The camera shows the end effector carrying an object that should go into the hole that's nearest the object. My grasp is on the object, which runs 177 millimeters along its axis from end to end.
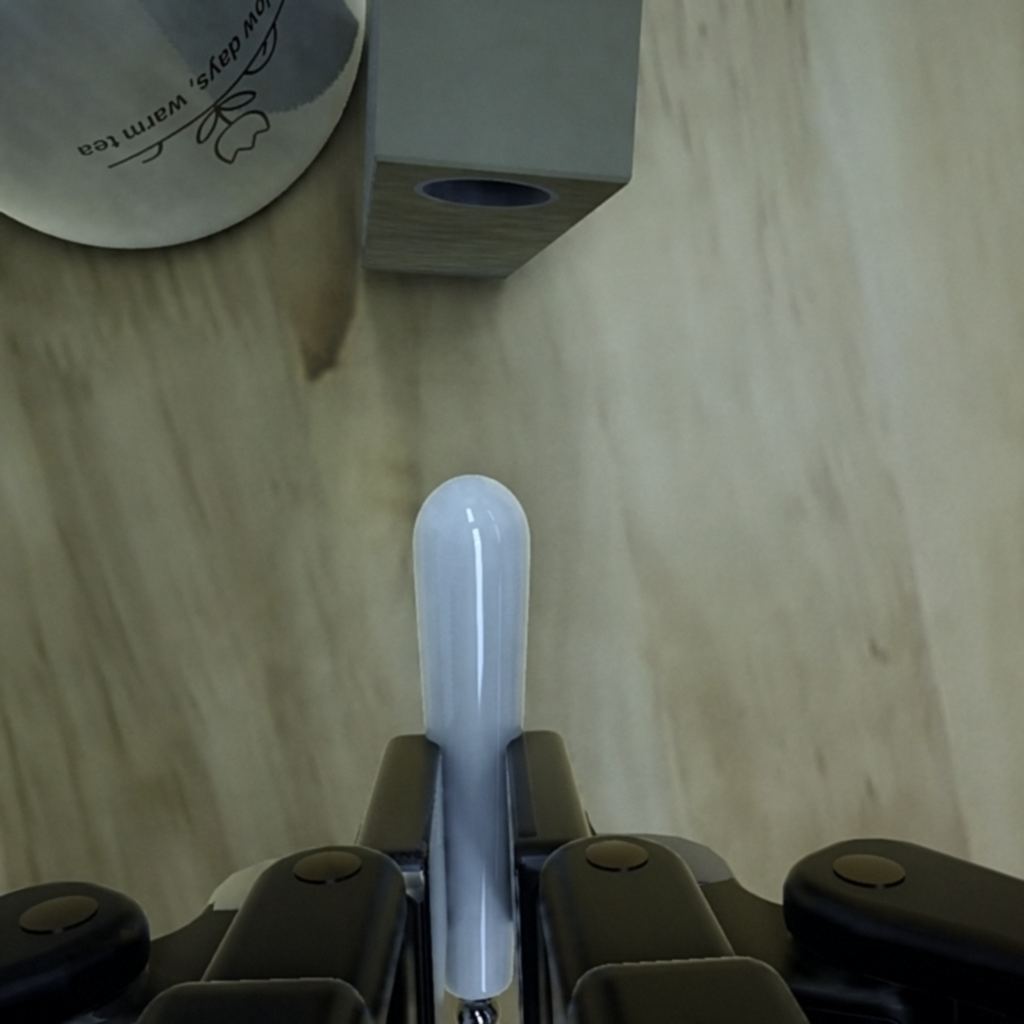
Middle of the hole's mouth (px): [486, 193]
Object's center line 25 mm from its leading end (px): [473, 688]
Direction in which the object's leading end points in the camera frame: [-0.01, -1.00, -0.05]
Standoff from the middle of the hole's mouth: 31.4 mm
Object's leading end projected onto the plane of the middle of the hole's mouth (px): [483, 198]

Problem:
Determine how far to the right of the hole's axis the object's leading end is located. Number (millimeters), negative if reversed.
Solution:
-0.3

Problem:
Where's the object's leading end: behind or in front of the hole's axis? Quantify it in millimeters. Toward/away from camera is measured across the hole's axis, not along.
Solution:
2.4 mm behind

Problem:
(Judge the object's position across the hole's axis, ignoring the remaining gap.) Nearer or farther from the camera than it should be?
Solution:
farther

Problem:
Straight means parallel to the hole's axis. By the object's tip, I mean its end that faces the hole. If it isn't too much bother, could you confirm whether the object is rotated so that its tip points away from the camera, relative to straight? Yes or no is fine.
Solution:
Yes

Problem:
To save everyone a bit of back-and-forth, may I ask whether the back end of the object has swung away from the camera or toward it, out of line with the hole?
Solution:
Toward
